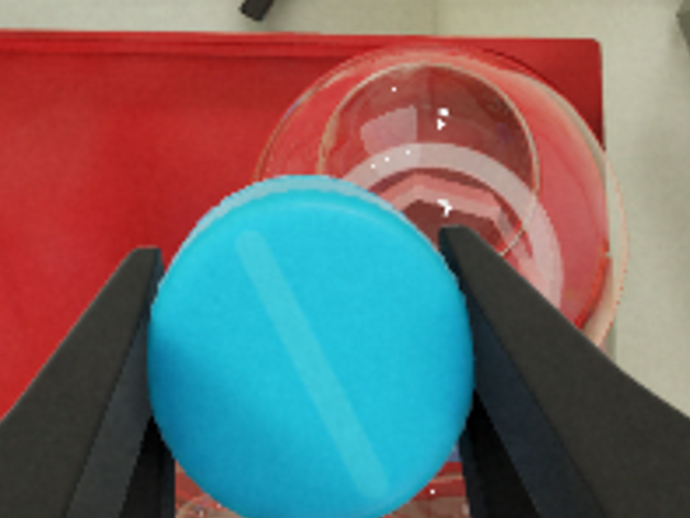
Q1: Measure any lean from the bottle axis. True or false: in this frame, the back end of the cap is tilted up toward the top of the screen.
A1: True
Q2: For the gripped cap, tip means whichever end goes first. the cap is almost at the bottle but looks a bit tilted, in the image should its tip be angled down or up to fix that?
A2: its tip should be angled up.
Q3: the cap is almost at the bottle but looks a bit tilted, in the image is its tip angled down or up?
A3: its tip is angled down.
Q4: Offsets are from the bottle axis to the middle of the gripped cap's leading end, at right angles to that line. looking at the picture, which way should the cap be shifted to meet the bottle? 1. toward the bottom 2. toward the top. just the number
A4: 2
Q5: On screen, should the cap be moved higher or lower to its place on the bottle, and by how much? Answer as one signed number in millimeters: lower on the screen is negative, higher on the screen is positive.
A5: +1.2 mm
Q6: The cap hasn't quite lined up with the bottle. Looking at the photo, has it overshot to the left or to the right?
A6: It has overshot to the left.
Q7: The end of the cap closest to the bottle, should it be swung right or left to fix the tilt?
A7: It should be swung right.
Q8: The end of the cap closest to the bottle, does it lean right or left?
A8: It leans left.
